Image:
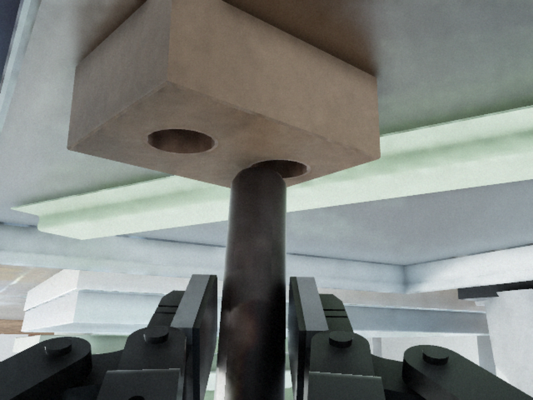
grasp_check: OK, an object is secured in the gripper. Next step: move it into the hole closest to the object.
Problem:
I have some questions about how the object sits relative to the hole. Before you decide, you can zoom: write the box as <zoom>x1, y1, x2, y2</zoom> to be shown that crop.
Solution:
<zoom>100, 70, 430, 400</zoom>
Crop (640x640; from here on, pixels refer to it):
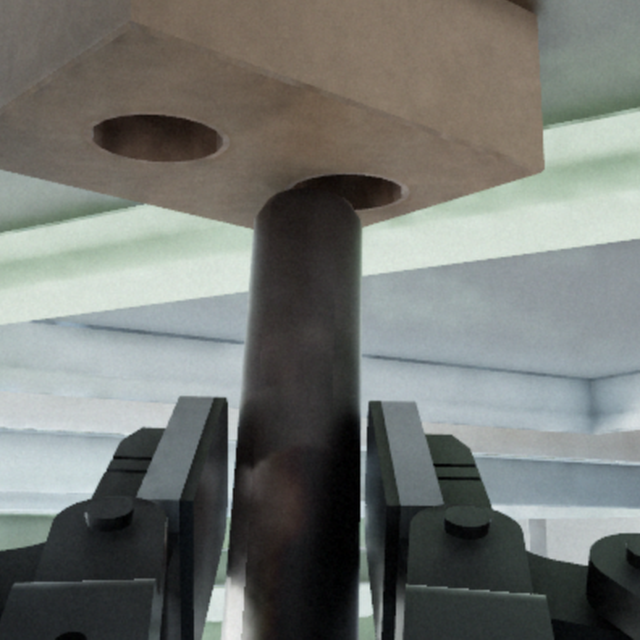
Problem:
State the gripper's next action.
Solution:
Swing the object's rear end 12.9° away from the viewer, pivoting on its leading end. Shift the object 6 mm to the right. Then guide it straight in.
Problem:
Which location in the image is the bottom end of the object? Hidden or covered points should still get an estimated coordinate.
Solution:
[308, 211]
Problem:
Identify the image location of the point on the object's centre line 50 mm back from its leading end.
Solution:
[295, 512]
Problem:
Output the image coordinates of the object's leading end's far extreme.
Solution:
[309, 235]
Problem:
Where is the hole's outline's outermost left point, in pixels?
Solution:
[289, 192]
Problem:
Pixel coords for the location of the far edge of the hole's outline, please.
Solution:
[345, 210]
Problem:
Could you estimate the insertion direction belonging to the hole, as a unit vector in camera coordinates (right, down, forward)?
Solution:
[0.01, -0.97, 0.26]
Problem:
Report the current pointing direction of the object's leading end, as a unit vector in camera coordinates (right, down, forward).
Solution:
[0.03, -0.88, 0.47]
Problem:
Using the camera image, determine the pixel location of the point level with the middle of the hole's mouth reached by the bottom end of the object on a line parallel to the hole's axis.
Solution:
[308, 192]
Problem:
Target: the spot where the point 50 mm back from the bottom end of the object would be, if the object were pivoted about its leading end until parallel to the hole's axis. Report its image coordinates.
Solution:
[305, 523]
